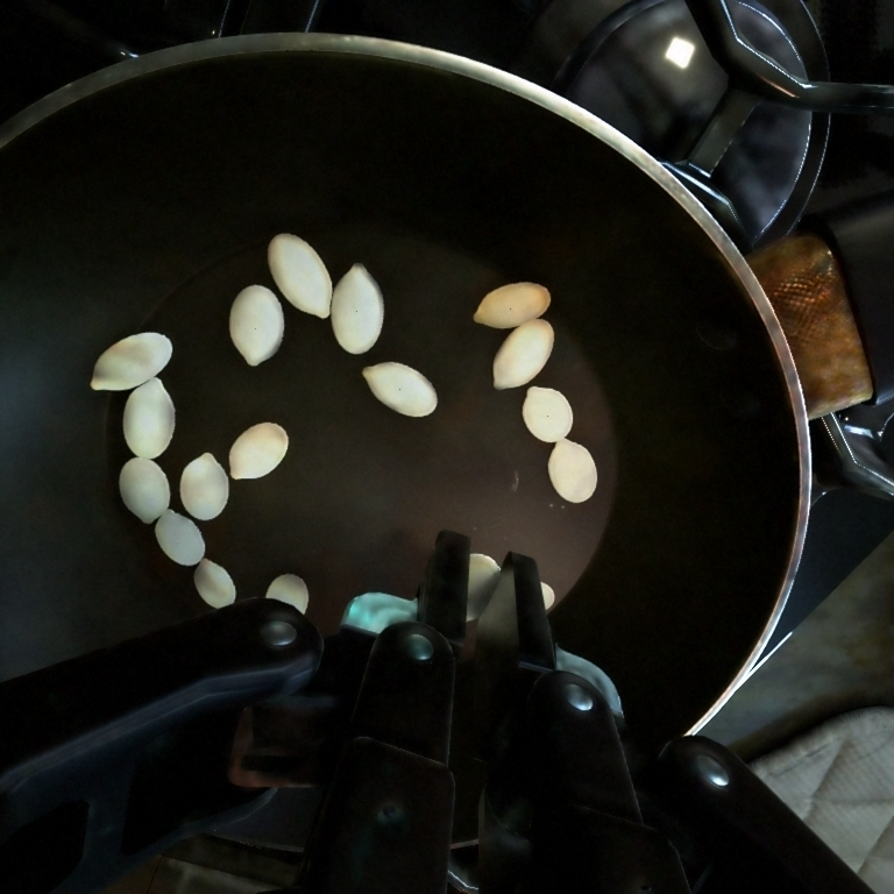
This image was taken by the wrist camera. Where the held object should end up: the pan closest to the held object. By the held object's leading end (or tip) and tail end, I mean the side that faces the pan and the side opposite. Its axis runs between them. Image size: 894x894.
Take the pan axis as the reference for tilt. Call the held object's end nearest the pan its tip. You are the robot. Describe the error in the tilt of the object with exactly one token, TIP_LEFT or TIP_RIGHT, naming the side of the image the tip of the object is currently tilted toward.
TIP_RIGHT
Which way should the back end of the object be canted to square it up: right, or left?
It should be canted right.
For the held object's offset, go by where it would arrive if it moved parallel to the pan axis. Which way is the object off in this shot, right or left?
It's off to the right.
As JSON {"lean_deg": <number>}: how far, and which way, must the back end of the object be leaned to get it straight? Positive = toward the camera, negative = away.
{"lean_deg": 9}
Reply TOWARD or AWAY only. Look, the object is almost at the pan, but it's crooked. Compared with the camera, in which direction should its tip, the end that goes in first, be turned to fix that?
AWAY
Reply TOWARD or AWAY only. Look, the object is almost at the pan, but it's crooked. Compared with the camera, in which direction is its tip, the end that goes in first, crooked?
TOWARD
